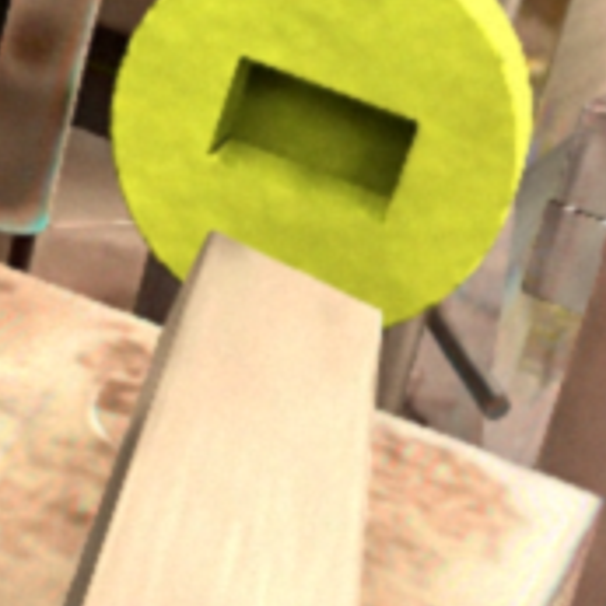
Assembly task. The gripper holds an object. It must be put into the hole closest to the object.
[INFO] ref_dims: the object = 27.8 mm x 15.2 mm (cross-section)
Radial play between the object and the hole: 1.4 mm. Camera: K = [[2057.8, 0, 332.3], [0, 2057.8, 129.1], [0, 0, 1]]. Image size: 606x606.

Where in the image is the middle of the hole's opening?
[311, 140]
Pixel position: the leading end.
[275, 313]
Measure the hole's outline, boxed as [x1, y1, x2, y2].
[205, 54, 420, 224]
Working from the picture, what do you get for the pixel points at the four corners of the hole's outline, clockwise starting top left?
[240, 54], [420, 122], [382, 224], [205, 157]
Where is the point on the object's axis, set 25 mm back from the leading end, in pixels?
[260, 380]
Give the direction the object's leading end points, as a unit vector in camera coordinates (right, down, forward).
[0.05, -0.27, 0.96]
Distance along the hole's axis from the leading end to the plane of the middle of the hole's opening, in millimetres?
34.3 mm
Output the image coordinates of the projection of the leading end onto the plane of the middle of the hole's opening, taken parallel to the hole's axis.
[315, 251]
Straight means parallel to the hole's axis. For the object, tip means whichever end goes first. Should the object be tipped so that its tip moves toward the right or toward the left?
Its tip should move toward the right.
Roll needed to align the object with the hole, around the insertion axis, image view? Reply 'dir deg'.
ccw 7
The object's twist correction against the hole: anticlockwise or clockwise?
The twist correction is anticlockwise.
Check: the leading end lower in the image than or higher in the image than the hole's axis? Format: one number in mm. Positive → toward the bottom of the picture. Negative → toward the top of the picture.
18.4
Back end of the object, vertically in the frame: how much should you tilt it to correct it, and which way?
4°, up
